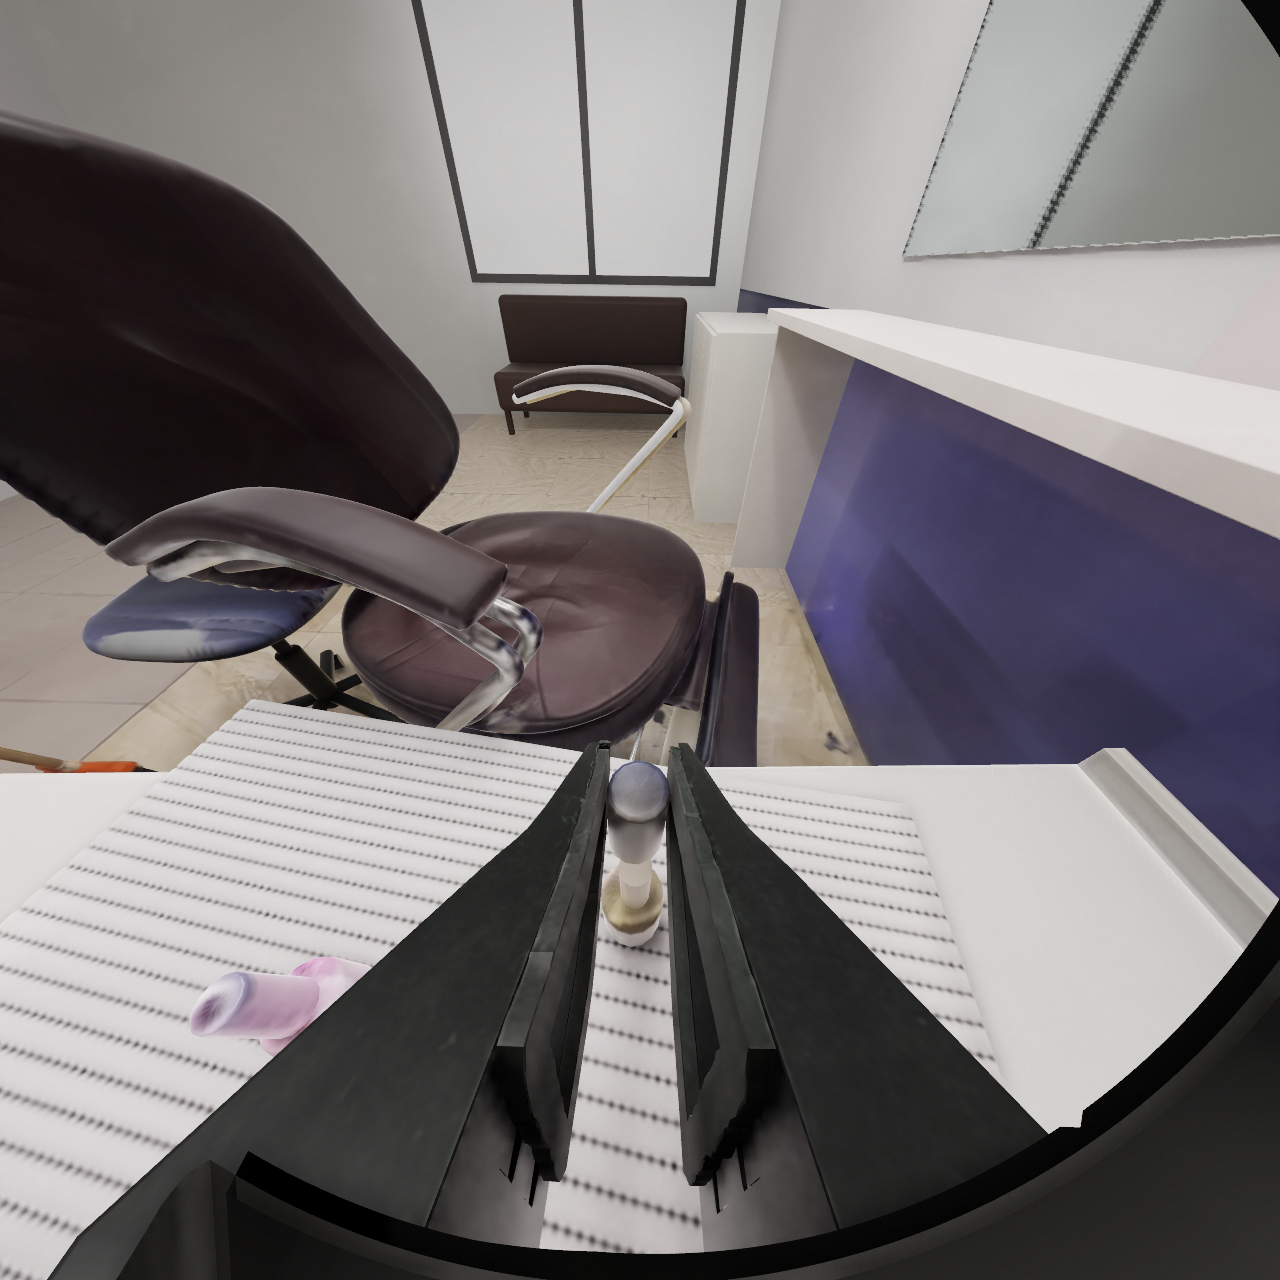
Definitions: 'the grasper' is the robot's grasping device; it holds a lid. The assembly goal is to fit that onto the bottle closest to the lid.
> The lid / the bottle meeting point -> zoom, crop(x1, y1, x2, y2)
crop(560, 730, 750, 920)
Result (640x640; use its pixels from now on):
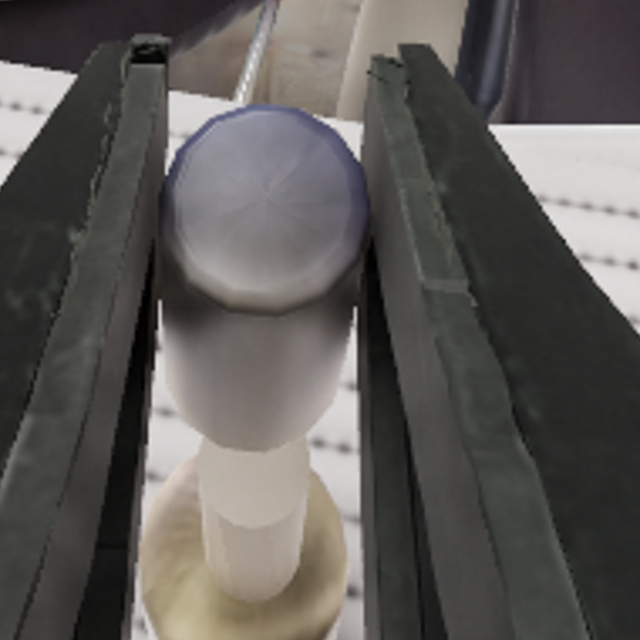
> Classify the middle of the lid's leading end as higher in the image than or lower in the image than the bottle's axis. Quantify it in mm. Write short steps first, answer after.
Leading end at (253, 355), bottle at (254, 461)
Gap along the axis ≈ 31.9 mm
Pushed straight on, it lands at (252, 464)
Its miss has a component of 3.0 px down in the image
Scale that way ≈ 10.77 px/mm
Offset = 3.0 / 10.77 = 0.3 mm
Answer: Lower, 0.3 mm
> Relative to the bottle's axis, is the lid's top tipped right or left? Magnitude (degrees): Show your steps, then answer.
Leading end at (253, 355)
30 mm back along its center line: (262, 241)
If it were straight, that would be at (254, 202)
The difference has a component of 8.2 px right
At about 14.28 px/mm, that's 8.2 / 14.28 = 0.6 mm
Its top leans asin(0.6 / 30) = 1° that way, so its leading end points left
Answer: Right, 1 deg
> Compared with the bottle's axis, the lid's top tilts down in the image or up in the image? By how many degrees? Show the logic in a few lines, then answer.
Leading end at (253, 355)
30 mm back along its center line: (262, 241)
If it were straight, that would be at (254, 202)
The difference has a component of 38.2 px down in the image
At about 14.15 px/mm, that's 38.2 / 14.15 = 2.7 mm
Its top leans asin(2.7 / 30) = 5° that way, so its leading end points up in the image
Answer: Down, 5 deg
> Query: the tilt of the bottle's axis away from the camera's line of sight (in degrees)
15 deg
